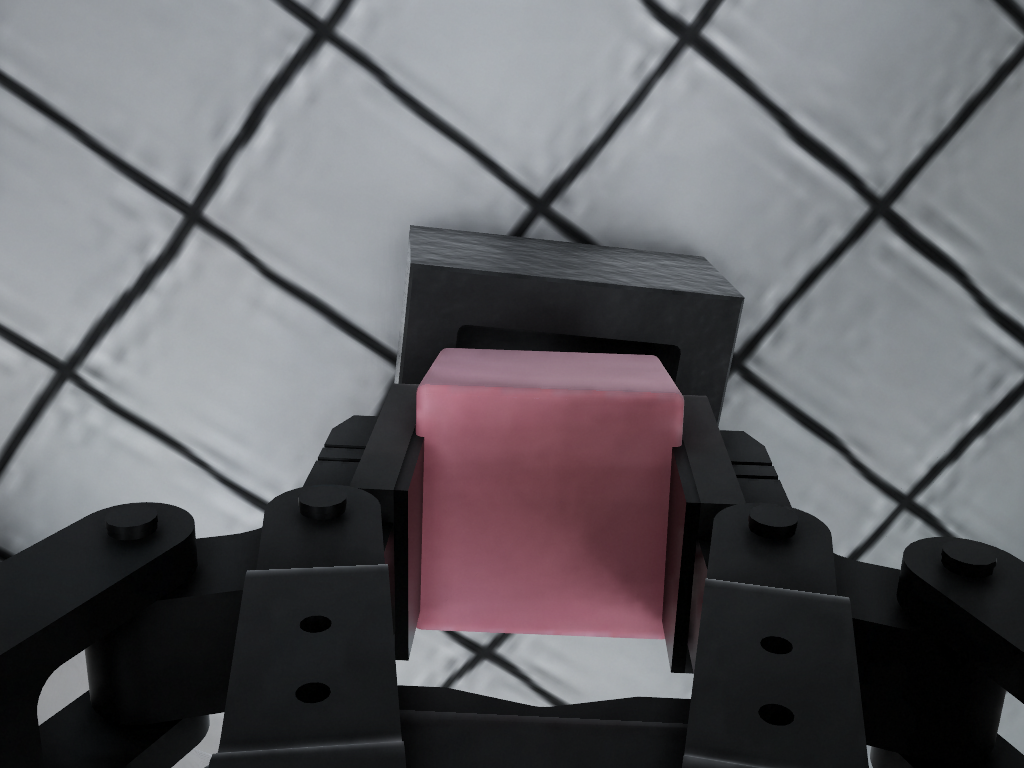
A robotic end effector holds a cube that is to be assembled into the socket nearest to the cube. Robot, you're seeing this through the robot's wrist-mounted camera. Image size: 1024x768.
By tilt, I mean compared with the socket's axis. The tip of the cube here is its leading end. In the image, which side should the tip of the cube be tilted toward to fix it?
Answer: Left
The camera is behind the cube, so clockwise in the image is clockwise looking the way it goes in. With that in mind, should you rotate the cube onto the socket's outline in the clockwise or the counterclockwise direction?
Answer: Rotate it in the clockwise direction.
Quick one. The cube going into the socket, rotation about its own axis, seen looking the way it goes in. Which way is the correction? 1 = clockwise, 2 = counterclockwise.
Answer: 1
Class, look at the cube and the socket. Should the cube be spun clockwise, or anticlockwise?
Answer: clockwise
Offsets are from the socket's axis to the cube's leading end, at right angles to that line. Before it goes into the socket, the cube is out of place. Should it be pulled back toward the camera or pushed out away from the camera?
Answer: Pushed out
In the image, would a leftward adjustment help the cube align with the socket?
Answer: No
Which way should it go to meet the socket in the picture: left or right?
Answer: Right
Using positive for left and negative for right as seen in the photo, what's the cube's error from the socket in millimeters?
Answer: +2.3 mm
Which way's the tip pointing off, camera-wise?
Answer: Away from the camera.
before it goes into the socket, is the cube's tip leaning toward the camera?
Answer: no
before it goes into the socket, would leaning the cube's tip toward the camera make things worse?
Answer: no
